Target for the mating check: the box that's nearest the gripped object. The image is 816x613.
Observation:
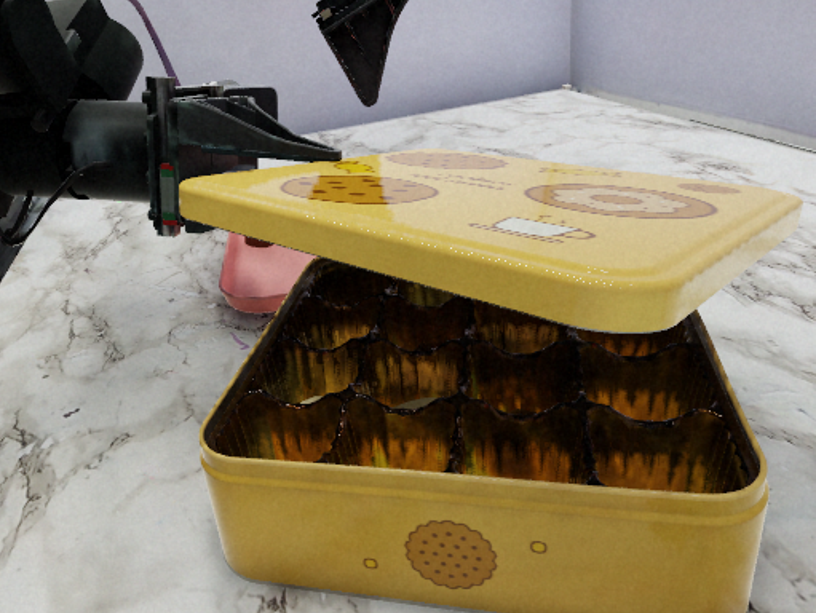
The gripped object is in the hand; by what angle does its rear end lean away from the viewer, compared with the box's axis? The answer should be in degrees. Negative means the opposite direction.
8

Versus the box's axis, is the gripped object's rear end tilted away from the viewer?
yes

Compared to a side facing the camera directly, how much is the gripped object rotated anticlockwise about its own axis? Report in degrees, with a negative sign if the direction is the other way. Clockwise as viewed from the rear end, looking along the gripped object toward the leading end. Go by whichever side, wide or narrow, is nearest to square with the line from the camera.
-28

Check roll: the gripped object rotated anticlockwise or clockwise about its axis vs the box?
clockwise

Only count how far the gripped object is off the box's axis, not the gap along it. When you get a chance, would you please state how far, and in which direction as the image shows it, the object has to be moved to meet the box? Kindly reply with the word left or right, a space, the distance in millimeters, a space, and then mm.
left 9.8 mm

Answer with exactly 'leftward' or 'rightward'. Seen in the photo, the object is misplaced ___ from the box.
rightward

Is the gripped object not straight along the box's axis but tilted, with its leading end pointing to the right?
no

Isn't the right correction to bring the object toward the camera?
Yes

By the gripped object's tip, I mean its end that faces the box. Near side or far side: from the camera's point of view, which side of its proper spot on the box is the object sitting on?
Far side
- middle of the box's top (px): (465, 331)
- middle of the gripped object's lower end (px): (486, 218)
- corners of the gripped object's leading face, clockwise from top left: (157, 212), (425, 169), (805, 224), (646, 350)
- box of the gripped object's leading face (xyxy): [157, 169, 805, 350]
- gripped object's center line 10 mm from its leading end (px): (488, 193)
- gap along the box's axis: 45.8 mm
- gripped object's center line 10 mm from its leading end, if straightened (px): (485, 194)
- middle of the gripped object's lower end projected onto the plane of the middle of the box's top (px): (488, 318)
